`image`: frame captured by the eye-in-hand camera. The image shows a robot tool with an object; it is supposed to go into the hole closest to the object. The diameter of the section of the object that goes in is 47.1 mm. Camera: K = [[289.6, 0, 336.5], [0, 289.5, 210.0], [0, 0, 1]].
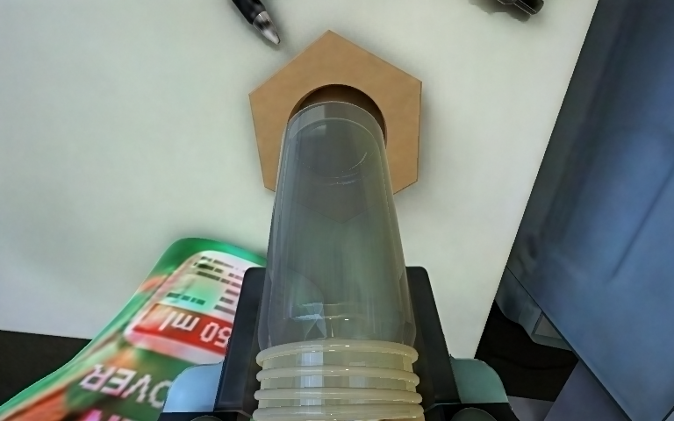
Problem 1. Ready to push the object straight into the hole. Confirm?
Not yet. Swing the object's rear end 5° left and 32° up in the image, pivoting on its leading end. Then guide it straight in.
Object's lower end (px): (332, 142)
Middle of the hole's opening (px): (335, 139)
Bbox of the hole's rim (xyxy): [286, 84, 387, 187]
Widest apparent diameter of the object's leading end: 98 px
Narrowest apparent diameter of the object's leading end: 76 px
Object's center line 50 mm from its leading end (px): (334, 233)
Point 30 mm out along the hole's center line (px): (329, 150)
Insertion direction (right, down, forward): [0.08, -0.39, 0.92]
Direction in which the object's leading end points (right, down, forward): [-0.02, -0.82, 0.58]
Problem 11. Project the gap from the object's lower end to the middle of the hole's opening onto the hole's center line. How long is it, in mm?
Unclear when looking along the axis: about 4 to 20 mm. A side view would settle it.
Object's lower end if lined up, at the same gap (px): (333, 143)
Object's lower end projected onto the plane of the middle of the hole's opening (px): (335, 138)
